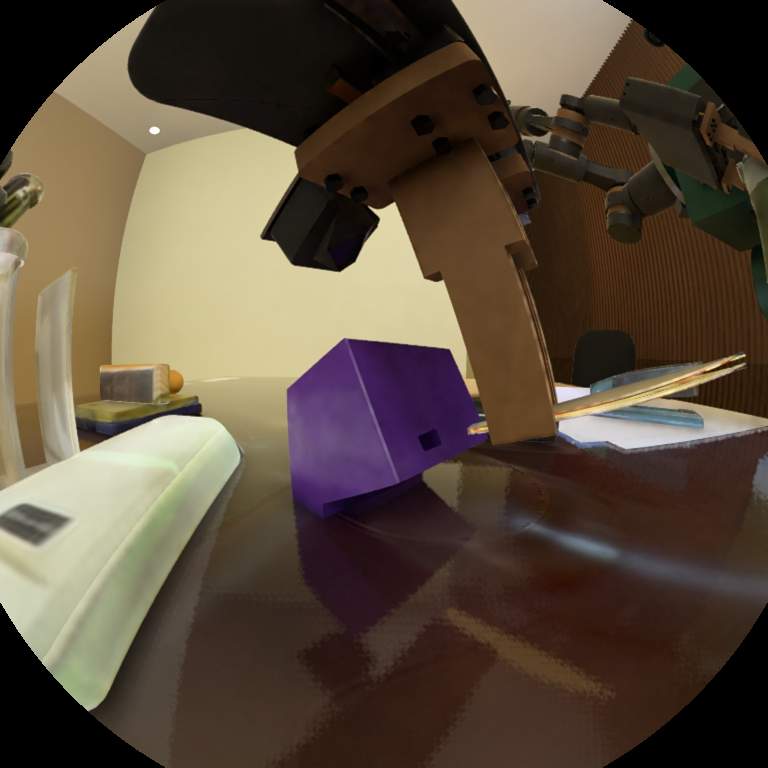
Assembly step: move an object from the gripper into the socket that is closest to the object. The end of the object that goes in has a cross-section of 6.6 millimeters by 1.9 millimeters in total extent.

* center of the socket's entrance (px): (430, 439)
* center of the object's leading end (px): (470, 429)
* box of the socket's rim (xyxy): [416, 428, 442, 451]
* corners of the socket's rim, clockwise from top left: (416, 434), (436, 428), (442, 444), (423, 451)
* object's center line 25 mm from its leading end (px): (570, 408)
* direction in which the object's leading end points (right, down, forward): [-0.74, 0.23, 0.63]
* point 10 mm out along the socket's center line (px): (460, 426)
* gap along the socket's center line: 13 mm
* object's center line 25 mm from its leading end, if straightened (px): (563, 386)
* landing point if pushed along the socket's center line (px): (431, 445)
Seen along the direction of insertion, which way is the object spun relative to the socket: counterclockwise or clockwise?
It's spun counterclockwise.
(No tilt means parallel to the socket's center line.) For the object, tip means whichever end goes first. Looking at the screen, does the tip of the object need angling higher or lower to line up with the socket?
Lower
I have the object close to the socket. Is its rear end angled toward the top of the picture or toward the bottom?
Bottom
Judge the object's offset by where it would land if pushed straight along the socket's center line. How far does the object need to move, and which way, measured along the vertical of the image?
2 mm toward the top
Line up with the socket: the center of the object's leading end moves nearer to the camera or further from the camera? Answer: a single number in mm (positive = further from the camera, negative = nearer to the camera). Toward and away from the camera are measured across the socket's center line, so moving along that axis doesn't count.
0
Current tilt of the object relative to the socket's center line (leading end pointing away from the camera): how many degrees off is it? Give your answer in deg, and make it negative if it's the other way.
-1
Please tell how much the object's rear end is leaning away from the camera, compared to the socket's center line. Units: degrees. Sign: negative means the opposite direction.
1
